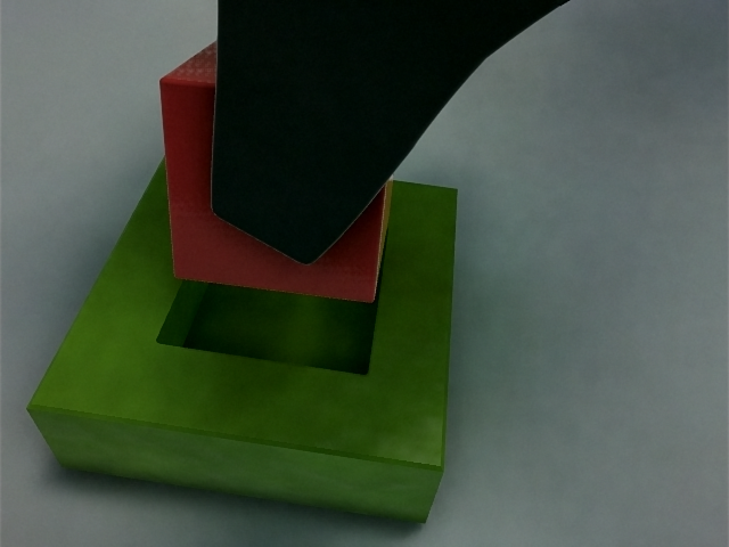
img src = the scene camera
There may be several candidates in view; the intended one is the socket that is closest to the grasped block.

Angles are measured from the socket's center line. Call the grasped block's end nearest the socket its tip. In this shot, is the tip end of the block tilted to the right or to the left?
It's tilted to the left.

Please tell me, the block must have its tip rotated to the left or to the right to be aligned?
To the right.

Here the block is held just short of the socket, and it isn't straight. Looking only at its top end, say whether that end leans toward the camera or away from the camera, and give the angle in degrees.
Away from the camera, 16°

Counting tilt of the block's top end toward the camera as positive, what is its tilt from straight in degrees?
-16°

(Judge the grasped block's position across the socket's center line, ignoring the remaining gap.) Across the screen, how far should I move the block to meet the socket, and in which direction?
2.6 mm to the left

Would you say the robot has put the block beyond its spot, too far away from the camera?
Yes

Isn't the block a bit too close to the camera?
No

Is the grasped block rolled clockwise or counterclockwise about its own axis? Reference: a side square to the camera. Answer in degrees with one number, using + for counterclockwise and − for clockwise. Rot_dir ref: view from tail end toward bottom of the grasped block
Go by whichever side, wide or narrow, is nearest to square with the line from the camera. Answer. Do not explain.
-11
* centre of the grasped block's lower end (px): (293, 243)
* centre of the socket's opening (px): (283, 280)
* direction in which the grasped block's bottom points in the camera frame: [-0.07, 0.85, 0.52]
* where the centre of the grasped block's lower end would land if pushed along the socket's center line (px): (294, 272)
